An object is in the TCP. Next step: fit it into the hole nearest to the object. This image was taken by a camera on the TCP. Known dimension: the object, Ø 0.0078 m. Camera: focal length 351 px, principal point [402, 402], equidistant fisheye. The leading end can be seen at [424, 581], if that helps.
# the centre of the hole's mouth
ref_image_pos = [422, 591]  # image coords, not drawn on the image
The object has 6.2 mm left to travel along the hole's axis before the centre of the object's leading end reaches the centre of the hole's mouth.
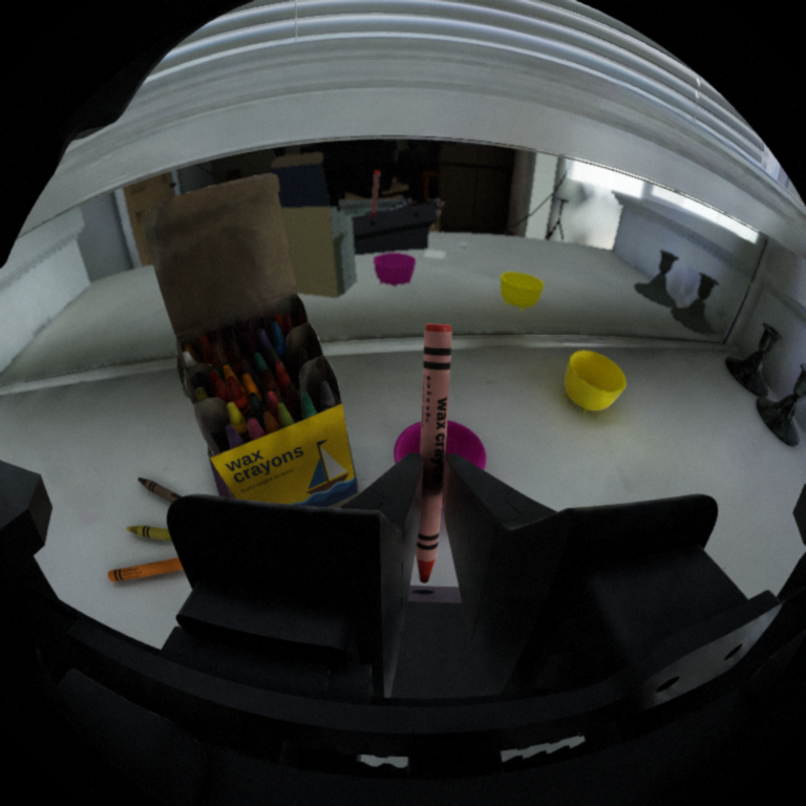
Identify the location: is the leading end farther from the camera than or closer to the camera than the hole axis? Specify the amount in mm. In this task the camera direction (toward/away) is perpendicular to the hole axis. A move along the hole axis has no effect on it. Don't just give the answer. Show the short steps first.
Leading end at [424, 581], hole at [422, 591]
Gap along the axis ≈ 6.2 mm
Pushed straight in, it lands at [423, 596]
Its miss has a component of 4.4 px closer to the camera
Scale that way ≈ 0.52 px/mm
Offset = 4.4 / 0.52 = 8.5 mm
Answer: Closer, 8.5 mm

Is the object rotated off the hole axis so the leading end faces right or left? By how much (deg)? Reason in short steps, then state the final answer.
Leading end at [424, 581]
50 mm back along its center line: [432, 462]
If it were straight, that would be at [428, 453]
The difference has a component of 3.3 px right
At about 2.84 px/mm, that's 3.3 / 2.84 = 1.2 mm
Its back end leans asin(1.2 / 50) = 1° that way, so its leading end points left
Answer: Left, 1°

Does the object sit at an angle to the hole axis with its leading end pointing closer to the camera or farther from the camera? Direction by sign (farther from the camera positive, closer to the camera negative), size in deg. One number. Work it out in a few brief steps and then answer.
If it were straight, the object would be seen about 80° from end-on
It's seen about 47° from end-on
Its back end leans 80 - 47 = 33° closer to the camera, so its leading end points farther from the camera
Answer: 33

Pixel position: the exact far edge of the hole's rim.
[423, 589]

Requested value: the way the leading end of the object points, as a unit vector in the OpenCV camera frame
[-0.02, 0.97, 0.24]

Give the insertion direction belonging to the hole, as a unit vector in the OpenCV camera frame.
[-0.04, 0.95, -0.32]
